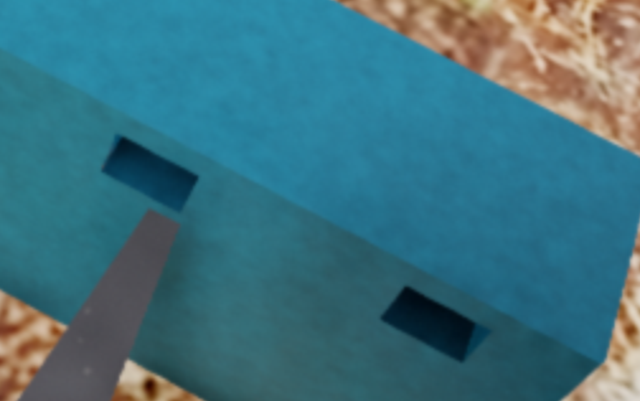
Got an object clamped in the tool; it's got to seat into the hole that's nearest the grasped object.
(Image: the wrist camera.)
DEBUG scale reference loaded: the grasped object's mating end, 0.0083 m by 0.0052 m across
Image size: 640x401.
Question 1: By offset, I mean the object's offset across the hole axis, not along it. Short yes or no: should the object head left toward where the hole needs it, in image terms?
Yes
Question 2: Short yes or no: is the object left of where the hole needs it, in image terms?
No
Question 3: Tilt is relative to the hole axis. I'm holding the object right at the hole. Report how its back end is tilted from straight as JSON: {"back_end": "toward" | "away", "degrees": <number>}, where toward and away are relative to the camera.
{"back_end": "toward", "degrees": 5.9}
